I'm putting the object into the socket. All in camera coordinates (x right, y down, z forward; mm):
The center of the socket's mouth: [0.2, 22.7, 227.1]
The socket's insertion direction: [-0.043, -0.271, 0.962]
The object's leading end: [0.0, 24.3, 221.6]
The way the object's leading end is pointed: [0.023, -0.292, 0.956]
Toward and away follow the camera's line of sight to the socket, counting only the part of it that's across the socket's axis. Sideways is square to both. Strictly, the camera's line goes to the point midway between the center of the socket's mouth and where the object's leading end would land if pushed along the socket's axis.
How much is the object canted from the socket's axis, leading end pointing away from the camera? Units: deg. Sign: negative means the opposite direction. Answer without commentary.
-1
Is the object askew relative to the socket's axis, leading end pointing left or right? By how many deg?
right, 4°
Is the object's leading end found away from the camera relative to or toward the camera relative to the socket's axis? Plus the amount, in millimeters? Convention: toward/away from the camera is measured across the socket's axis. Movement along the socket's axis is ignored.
away, 0.1 mm
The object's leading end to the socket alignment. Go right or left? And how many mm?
right, 0.5 mm
